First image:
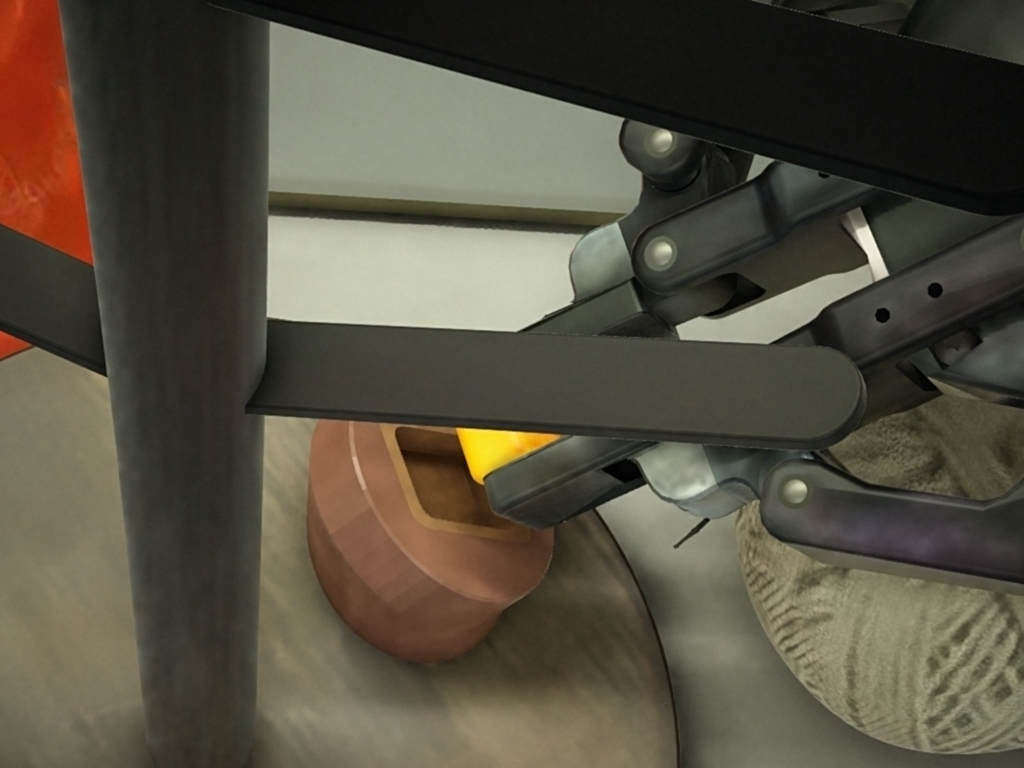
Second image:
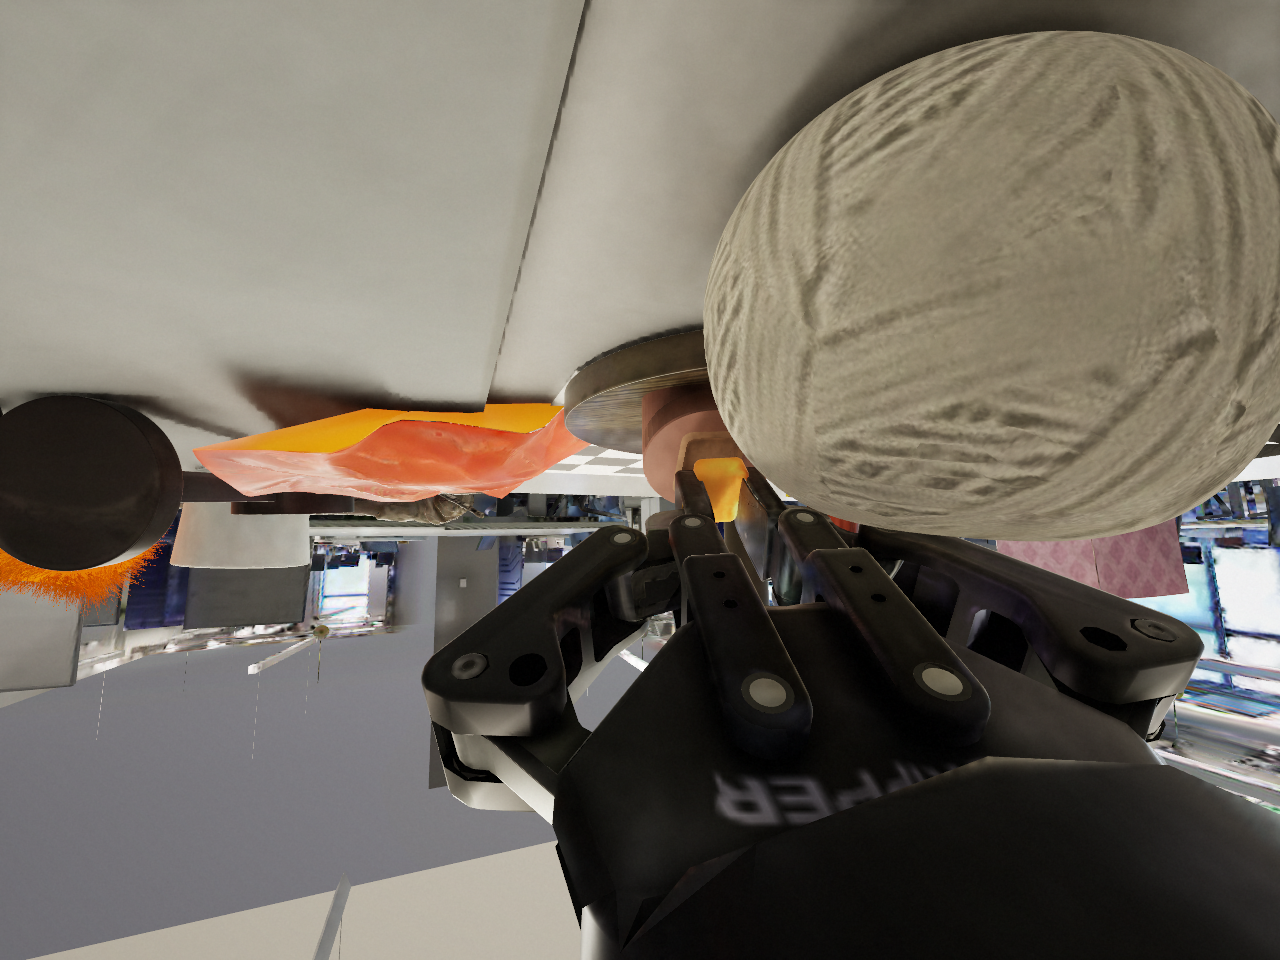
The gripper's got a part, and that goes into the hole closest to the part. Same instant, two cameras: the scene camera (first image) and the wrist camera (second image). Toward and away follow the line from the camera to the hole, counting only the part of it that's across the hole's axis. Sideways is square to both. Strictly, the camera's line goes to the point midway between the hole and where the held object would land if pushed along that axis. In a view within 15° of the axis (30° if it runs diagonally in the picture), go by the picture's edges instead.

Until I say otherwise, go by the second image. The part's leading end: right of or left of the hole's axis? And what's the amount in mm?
0.6 mm right
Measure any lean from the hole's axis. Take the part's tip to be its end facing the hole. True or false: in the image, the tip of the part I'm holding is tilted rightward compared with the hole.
False
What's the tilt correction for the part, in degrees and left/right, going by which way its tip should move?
3° right
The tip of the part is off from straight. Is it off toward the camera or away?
away
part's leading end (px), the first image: (493, 457)
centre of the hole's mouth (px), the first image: (456, 478)
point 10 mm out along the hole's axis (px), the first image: (493, 452)
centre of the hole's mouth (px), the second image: (708, 463)
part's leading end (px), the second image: (713, 480)
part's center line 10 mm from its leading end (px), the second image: (718, 498)
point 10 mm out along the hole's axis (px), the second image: (712, 482)
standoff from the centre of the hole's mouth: 9.2 mm
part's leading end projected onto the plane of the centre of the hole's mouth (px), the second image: (710, 462)
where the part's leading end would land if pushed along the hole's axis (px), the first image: (459, 481)
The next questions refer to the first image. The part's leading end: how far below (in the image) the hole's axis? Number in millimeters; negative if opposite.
0.7
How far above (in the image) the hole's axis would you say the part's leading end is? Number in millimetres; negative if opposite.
-0.7
